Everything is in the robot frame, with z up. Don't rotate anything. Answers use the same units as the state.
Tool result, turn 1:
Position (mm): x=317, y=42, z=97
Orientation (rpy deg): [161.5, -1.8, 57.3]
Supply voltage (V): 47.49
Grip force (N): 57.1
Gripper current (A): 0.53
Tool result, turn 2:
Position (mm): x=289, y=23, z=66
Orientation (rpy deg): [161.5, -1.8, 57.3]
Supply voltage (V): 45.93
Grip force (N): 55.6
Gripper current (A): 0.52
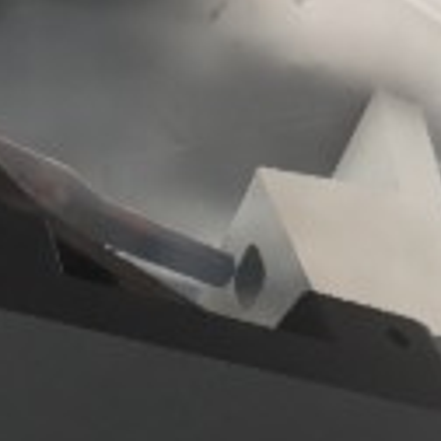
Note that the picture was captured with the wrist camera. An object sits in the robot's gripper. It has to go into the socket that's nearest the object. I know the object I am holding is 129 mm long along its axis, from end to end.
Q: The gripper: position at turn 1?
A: x=317, y=42, z=97

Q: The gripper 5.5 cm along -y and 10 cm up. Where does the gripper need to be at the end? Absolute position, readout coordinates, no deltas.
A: x=289, y=-32, z=166

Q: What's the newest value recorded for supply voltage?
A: 45.93 V
